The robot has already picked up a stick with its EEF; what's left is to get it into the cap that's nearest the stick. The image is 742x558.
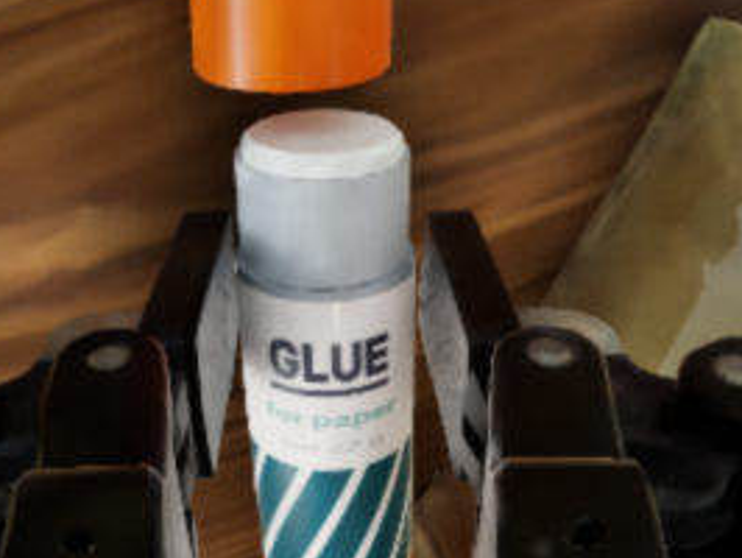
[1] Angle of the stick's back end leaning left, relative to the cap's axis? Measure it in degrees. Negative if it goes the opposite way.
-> 0
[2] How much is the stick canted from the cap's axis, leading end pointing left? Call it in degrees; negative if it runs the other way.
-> 0
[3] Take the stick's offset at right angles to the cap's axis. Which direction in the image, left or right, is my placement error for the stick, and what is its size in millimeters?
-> Right, 3.8 mm
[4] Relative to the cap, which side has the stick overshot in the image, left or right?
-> Right
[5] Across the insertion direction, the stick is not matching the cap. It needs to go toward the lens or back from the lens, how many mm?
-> Back from the lens, 2.7 mm.
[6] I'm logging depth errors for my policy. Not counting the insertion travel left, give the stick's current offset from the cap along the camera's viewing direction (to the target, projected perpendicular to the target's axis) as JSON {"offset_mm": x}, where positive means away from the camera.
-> {"offset_mm": -2.7}
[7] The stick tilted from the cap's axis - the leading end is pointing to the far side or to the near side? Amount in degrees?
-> Far side, 3°
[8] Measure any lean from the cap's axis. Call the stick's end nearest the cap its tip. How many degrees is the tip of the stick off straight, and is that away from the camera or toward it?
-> 3°, away from the camera
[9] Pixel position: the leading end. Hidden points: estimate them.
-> [321, 128]
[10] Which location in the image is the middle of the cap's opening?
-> [292, 63]
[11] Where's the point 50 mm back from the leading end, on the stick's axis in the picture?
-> [331, 422]
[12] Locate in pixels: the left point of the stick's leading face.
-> [240, 130]
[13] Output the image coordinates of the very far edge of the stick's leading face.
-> [320, 106]
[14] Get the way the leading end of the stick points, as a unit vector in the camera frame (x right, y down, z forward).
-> [0.01, -0.97, -0.25]
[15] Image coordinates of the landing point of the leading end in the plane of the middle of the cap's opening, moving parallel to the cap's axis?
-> [320, 68]
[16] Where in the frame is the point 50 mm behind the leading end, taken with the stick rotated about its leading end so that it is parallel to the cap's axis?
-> [332, 413]
